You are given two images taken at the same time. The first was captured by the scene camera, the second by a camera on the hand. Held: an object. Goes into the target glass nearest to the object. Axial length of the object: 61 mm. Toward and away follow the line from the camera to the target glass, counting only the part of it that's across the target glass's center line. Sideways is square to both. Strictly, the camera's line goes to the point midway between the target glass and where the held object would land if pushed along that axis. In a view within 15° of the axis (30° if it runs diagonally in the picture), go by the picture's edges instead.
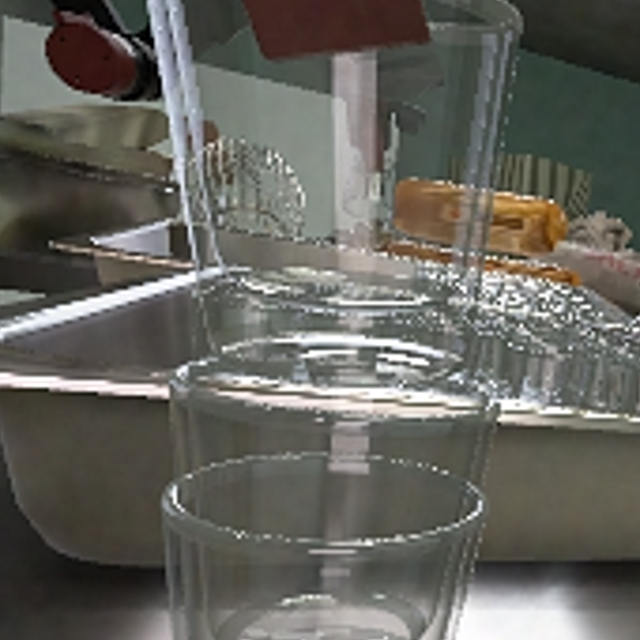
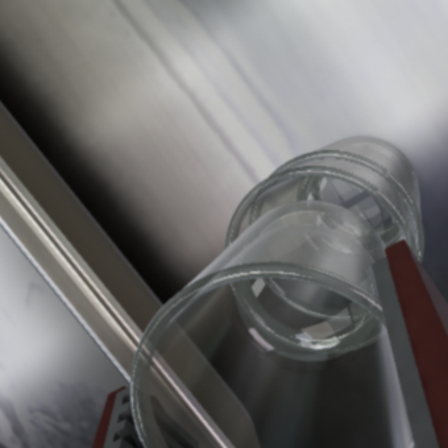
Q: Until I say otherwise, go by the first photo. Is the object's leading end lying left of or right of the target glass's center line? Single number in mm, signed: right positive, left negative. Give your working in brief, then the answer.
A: Leading end at x=349, y=359, target glass at x=350, y=384
Gap along the axis ≈ 4.3 mm
Pushed straight in, it lands at x=347, y=383
Its miss has a component of 3.3 px left
Scale that way ≈ 6.31 px/mm
Offset = 3.3 / 6.31 = 0.5 mm
Final answer: -0.5
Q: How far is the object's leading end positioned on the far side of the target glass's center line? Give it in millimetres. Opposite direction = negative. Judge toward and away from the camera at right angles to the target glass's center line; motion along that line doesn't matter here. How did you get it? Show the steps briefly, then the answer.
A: The first photo: leading end at x=349, y=359, target glass at x=350, y=384
The second photo: leading end at x=313, y=273, target glass at x=317, y=264
Let g be the gap along the axis, d the offset away from the first photo's camera, and s the offset to the right in the first photo
s ≈ -0.5 mm
In the first photo it looks 4.3 mm out along the axis: 0.98 g + 0.18 d = 4.3
In the second photo it looks 2.5 mm out along the axis: 0.42 g + 0.84 d - 0.36 s = 2.5
Solving: g = 4.3 mm, d = 0.6 mm
Final answer: +0.6
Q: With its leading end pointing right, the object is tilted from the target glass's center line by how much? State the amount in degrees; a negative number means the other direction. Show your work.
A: Leading end at x=349, y=359
30 mm back along its center line: x=348, y=183
If it were straight, that would be at x=366, y=186
The difference has a component of 17.8 px left
At about 6.76 px/mm, that's 17.8 / 6.76 = 2.6 mm
Its tail end leans asin(2.6 / 30) = 5° that way, so its leading end points right
Final answer: +5
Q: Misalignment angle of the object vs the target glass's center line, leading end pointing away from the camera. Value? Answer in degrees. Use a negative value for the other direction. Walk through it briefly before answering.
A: If it were straight, the object would be seen about 81° from end-on
It's seen about 76° from end-on
Its tail end leans 81 - 76 = 5° towards the camera, so its leading end points away from the camera
Final answer: +5
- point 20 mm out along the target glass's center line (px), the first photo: x=361, y=271
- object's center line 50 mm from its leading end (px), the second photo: x=286, y=380
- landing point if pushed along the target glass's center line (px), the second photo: x=317, y=267
